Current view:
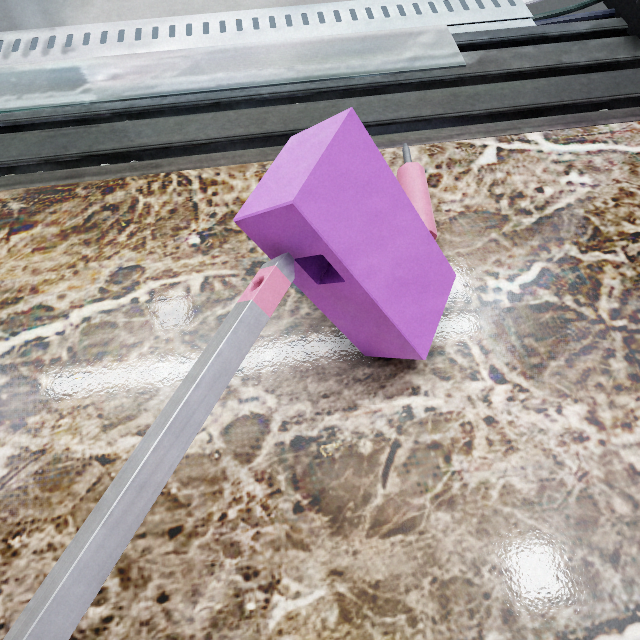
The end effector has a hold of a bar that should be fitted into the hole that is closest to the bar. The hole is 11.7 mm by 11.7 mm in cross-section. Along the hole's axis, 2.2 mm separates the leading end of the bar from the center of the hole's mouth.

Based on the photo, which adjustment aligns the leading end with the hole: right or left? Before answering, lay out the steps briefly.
Leading end at [288, 256], hole at [319, 270]
Gap along the axis ≈ 2.2 mm
Pushed straight in, it lands at [292, 250]
Its miss has a component of 33.6 px left
Scale that way ≈ 3.57 px/mm
Offset = 33.6 / 3.57 = 9.4 mm
So: Right

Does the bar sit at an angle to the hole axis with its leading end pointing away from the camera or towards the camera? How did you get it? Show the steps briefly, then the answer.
If it were straight, the bar would be seen about 60° from end-on
It's seen about 55° from end-on
Its rear end leans 60 - 55 = 5° towards the camera, so its leading end points away from the camera
So: Away

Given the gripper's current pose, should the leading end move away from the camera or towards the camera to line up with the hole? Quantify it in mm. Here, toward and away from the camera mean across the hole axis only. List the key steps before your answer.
Leading end at [288, 256], hole at [319, 270]
Gap along the axis ≈ 2.2 mm
Pushed straight in, it lands at [292, 250]
Its miss has a component of 3.9 px towards the camera
Scale that way ≈ 1.81 px/mm
Offset = 3.9 / 1.81 = 2.2 mm
So: 2.2 mm away

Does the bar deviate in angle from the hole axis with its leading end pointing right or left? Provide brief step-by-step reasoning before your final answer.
Leading end at [288, 256]
50 mm back along its center line: [184, 414]
If it were straight, that would be at [191, 420]
The difference has a component of 7.7 px left
At about 4.55 px/mm, that's 7.7 / 4.55 = 1.7 mm
Its rear end leans asin(1.7 / 50) = 2° that way, so its leading end points right
So: Right

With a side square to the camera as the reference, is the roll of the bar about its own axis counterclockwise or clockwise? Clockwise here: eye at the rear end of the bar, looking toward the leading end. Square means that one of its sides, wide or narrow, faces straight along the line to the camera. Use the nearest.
Clockwise
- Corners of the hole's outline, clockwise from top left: [293, 258], [322, 254], [346, 281], [317, 284]
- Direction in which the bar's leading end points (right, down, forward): [0.42, -0.76, 0.50]
